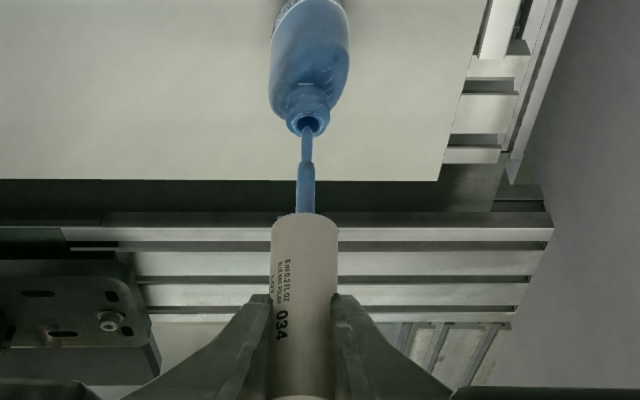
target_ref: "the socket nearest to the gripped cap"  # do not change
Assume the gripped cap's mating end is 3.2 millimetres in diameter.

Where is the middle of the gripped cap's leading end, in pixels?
[307, 127]
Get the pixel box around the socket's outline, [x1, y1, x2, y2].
[297, 116, 319, 133]
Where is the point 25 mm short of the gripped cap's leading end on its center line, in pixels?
[305, 200]
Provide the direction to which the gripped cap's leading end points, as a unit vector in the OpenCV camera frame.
[0.01, -0.82, 0.57]
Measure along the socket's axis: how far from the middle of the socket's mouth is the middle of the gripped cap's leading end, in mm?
1.0 mm
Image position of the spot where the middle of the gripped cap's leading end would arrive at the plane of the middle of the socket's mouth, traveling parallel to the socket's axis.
[307, 124]
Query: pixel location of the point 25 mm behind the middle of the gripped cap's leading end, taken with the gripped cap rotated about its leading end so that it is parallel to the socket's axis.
[307, 193]
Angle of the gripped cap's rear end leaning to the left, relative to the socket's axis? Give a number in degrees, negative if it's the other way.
1
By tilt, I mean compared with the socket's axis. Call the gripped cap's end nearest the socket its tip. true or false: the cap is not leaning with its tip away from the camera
true
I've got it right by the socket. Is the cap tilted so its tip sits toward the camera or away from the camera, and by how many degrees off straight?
Tip toward the camera, 7°
